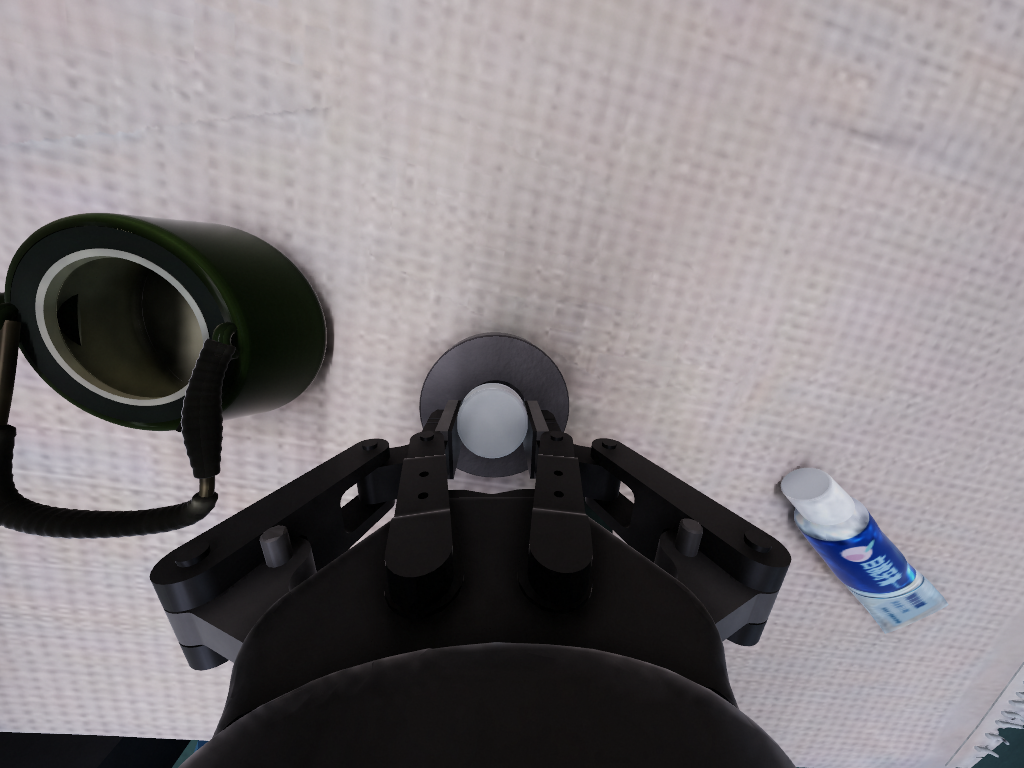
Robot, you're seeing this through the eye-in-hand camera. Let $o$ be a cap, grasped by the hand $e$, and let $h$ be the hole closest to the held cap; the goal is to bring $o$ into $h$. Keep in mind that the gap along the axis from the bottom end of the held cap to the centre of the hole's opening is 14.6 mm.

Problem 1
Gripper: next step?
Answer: Swing the cap's rear end 11° away from the viewer, pivoting on its leading end. Shift the cap 2 mm to the right and 2 mm away from the viewer. Then slide it straight in.

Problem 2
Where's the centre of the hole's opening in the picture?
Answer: (495, 410)

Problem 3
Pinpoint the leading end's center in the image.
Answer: (492, 416)

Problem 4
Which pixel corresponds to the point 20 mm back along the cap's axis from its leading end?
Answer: (492, 422)

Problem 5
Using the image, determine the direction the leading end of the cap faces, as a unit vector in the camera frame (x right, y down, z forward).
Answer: [-0.06, -0.05, 1.00]

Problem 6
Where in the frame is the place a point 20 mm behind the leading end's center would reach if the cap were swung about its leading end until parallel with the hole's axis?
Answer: (493, 430)

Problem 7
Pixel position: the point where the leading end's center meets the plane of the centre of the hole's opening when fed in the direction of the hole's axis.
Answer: (492, 407)

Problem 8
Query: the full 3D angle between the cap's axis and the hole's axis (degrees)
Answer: 11°
